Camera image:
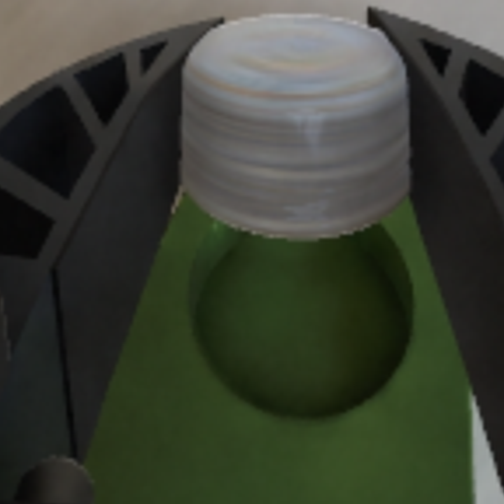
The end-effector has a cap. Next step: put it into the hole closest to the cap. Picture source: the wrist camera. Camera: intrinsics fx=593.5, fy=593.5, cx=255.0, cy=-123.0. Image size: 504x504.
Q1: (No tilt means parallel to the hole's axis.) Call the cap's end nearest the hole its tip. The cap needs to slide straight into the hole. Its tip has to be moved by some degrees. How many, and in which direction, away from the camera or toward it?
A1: 17 degrees, away from the camera.
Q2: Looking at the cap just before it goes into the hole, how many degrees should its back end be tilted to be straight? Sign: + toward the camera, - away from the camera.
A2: +17°
